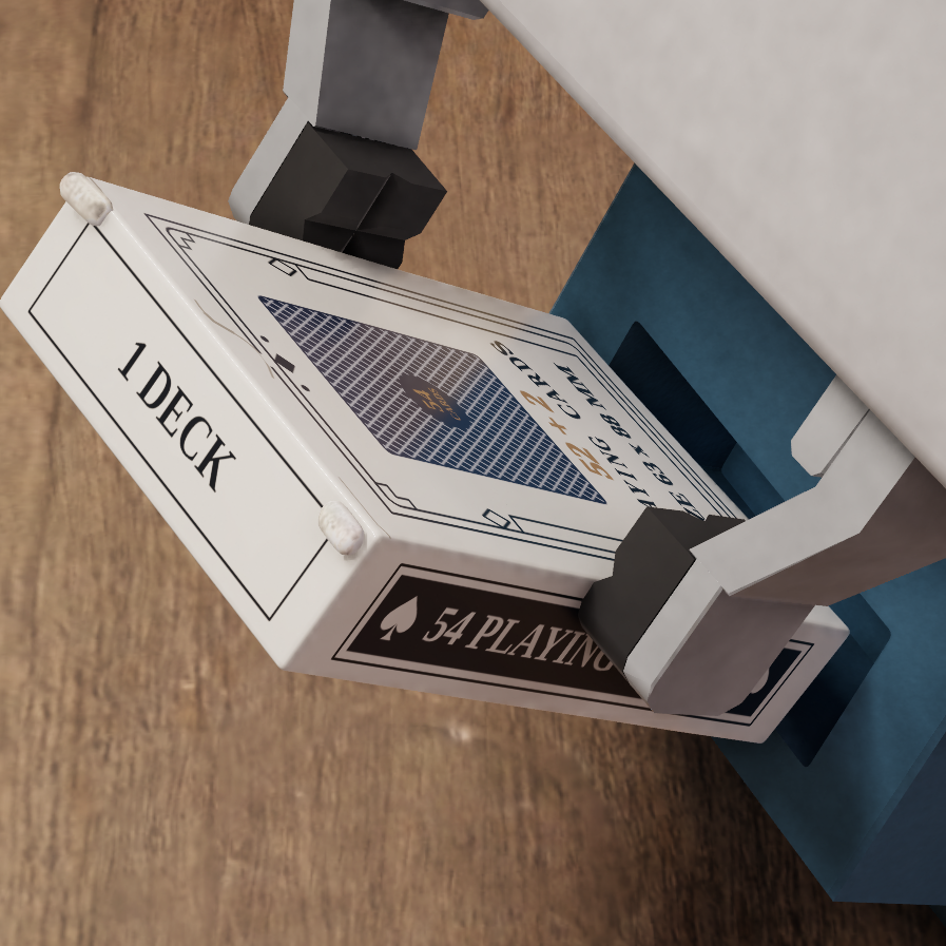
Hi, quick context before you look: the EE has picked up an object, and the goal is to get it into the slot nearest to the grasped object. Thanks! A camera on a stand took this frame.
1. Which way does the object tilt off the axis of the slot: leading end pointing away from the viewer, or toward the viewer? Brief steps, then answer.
If it were straight, the object would be seen about 48° from end-on
It's seen about 37° from end-on
Its tail end leans 48 - 37 = 11° toward the viewer, so its leading end points away from the viewer
=> Away

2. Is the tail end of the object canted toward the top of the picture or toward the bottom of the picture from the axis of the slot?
Up

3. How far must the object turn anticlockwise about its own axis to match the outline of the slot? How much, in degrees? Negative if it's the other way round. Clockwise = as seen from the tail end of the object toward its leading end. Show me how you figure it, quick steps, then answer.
Across its leading end, its midline runs from (620, 581) to (706, 469)
Matched to the slot, that would run from (621, 581) to (706, 468)
So it's rolled about 0°
=> 0
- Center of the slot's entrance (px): (718, 536)
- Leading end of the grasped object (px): (663, 525)
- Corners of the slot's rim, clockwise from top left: (636, 318), (893, 634), (806, 769), (560, 447)
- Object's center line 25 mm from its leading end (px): (543, 498)
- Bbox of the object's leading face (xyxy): [487, 317, 854, 746]
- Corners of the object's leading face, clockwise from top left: (568, 317), (854, 632), (764, 746), (487, 427)
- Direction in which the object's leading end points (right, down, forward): [0.58, 0.13, 0.80]
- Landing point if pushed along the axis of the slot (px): (721, 533)
